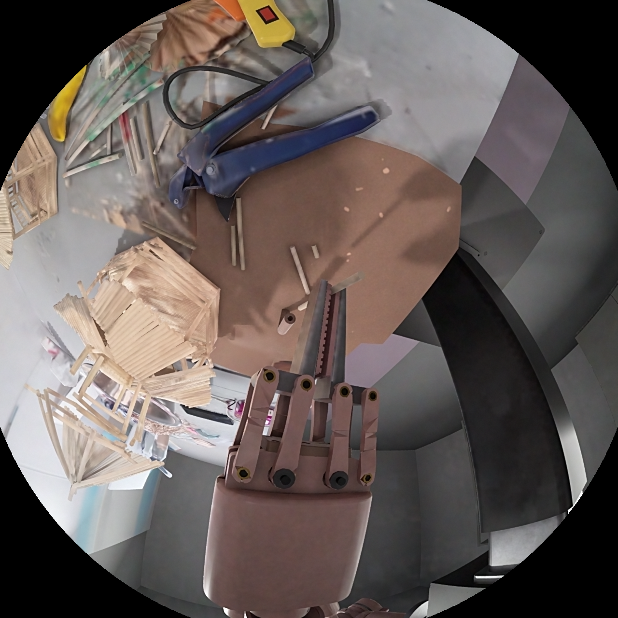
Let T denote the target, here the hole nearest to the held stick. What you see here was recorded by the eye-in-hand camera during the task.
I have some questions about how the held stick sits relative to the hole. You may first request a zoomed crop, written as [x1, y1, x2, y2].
[250, 260, 350, 360]
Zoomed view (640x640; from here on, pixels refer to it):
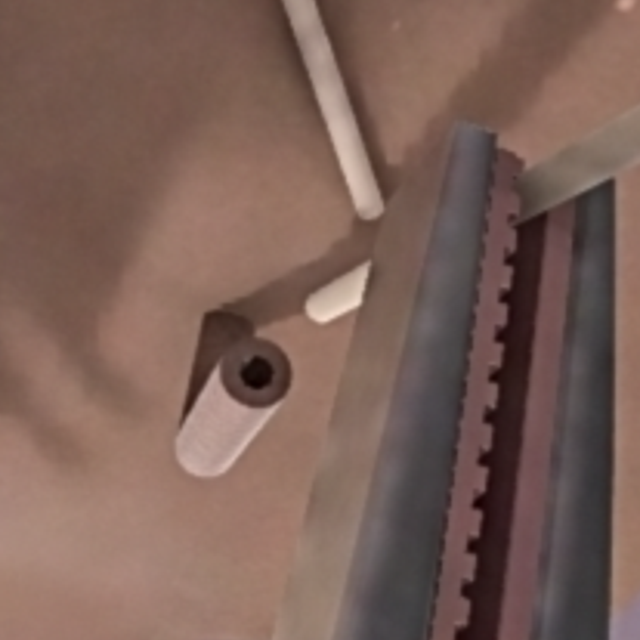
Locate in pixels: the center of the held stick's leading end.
(320, 306)
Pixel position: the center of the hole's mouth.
(256, 372)
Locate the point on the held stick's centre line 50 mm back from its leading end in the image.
(454, 233)
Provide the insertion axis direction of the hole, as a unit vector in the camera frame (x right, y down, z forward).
[-0.25, 0.29, 0.92]
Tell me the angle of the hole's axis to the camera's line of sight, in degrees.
18 degrees
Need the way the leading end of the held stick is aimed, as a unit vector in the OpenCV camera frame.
[-0.33, 0.16, 0.93]
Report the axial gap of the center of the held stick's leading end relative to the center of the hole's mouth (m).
0.0128 m
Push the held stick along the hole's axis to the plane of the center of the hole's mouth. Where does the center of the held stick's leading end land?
(302, 332)
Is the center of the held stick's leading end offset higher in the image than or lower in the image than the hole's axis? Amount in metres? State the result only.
Higher, 0.0067 m
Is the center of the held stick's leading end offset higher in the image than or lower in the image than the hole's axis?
Higher
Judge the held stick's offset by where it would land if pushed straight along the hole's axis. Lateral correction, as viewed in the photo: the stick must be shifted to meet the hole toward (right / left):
Left
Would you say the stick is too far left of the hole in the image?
No
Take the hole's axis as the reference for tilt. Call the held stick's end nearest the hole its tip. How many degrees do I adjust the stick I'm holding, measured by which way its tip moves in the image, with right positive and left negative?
5°
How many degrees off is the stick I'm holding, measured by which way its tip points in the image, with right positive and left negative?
-5°
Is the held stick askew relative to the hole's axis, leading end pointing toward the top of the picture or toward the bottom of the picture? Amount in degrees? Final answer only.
Up, 8 degrees
